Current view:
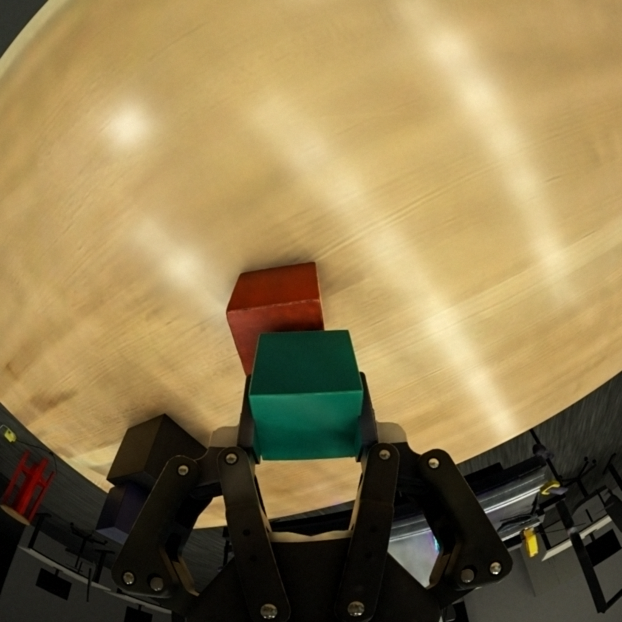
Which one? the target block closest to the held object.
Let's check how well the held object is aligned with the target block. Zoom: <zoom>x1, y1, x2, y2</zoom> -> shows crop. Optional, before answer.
<zoom>120, 220, 410, 510</zoom>
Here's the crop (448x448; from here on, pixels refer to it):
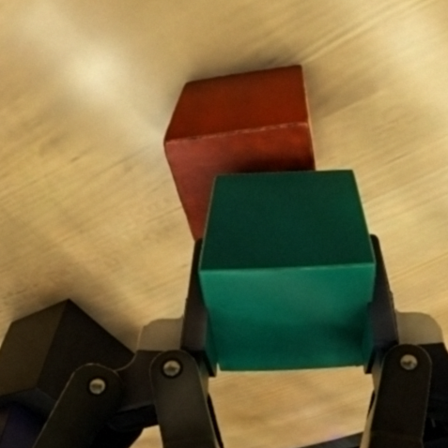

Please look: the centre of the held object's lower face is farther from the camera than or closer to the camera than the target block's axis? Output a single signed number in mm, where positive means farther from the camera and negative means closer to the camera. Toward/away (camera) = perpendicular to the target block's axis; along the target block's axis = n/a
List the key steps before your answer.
Leading end at (287, 226), target block at (247, 192)
Gap along the axis ≈ 11.5 mm
Pushed straight on, it lands at (287, 205)
Its miss has a component of 11.5 px farther from the camera
Scale that way ≈ 2.22 px/mm
Offset = 11.5 / 2.22 = 5.2 mm
=> 5.2

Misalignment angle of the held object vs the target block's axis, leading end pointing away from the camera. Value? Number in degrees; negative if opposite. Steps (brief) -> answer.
If it were straight, the held object would be seen about 41° from end-on
It's seen about 39° from end-on
Its back end leans 41 - 39 = 2° closer to the camera, so its leading end points farther from the camera
=> 2

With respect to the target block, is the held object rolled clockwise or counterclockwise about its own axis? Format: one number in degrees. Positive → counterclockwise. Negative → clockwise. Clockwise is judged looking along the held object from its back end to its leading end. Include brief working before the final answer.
Across its leading end, its midline runs from (222, 228) to (353, 223)
Matched to the target block, that would run from (223, 234) to (353, 217)
So it's rolled about 6° clockwise
=> -6

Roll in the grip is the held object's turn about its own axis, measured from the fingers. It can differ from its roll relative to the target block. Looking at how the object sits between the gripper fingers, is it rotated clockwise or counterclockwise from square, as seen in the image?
Counterclockwise

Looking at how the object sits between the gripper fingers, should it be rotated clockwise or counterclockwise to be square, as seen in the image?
Clockwise

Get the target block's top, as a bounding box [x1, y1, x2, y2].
[159, 121, 326, 250]

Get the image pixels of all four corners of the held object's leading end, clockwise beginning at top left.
(213, 173), (355, 167), (350, 270), (229, 275)

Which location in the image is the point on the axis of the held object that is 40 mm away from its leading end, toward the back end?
(290, 315)

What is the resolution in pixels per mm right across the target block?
2.8

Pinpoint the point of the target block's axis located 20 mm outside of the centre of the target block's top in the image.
(244, 229)

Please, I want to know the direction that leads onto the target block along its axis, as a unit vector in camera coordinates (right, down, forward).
[-0.02, -0.51, 0.86]

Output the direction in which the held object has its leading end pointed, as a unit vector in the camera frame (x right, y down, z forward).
[-0.03, -0.49, 0.87]

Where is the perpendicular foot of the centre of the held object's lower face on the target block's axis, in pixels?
(245, 213)
